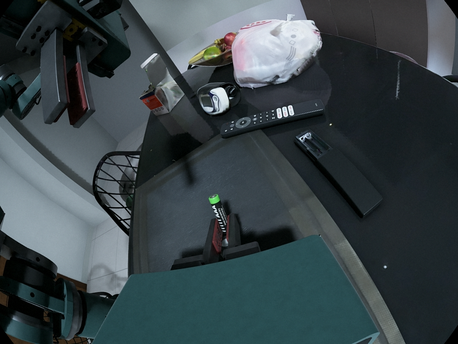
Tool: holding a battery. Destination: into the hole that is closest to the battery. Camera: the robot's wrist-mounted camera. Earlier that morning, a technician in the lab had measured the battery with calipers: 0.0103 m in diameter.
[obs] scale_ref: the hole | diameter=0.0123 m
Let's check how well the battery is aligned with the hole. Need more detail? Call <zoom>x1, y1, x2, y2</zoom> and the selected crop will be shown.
<zoom>170, 180, 270, 280</zoom>
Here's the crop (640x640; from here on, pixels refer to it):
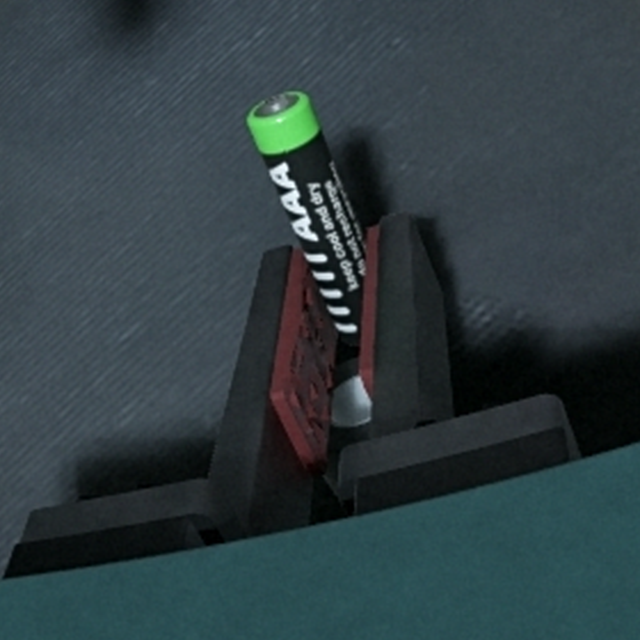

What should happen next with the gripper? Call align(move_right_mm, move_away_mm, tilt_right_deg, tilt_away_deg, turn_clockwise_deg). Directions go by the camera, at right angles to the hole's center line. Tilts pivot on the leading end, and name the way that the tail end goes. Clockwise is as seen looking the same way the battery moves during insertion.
align(-7.5, 3.4, -5, -3, 0)
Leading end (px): (369, 329)
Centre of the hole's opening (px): (359, 399)
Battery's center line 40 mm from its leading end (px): (283, 123)
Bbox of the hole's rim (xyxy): [327, 375, 391, 424]
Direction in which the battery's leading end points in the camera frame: [0.33, 0.91, 0.24]
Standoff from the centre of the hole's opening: 14 mm
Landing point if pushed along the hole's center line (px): (402, 388)
